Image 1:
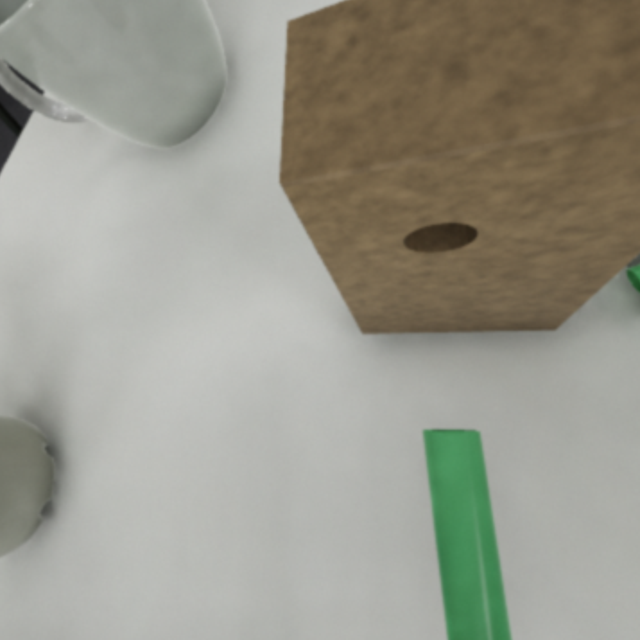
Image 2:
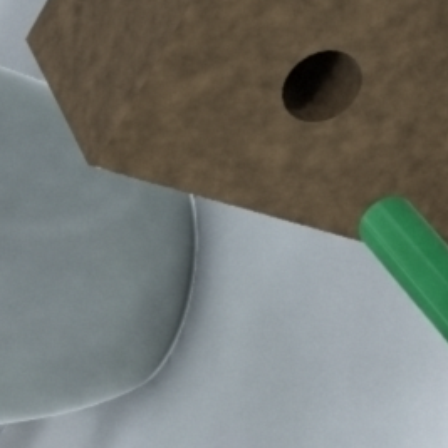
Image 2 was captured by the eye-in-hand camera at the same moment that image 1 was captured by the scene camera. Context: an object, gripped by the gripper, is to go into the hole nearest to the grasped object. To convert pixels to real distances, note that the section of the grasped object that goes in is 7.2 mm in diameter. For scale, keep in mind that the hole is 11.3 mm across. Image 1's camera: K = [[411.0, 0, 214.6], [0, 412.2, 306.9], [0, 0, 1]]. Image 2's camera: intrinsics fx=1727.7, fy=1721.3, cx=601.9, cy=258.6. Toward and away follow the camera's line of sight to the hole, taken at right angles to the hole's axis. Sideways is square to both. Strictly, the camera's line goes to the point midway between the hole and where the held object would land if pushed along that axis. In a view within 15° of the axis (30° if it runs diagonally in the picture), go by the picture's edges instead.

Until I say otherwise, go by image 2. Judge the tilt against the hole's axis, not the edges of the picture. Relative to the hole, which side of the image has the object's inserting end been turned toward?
Left
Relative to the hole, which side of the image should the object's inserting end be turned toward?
Right
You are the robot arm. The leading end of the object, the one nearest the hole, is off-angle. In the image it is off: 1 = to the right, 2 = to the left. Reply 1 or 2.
2
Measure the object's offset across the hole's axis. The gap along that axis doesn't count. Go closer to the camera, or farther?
Farther.
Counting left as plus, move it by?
-3.0 mm
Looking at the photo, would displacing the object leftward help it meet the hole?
No
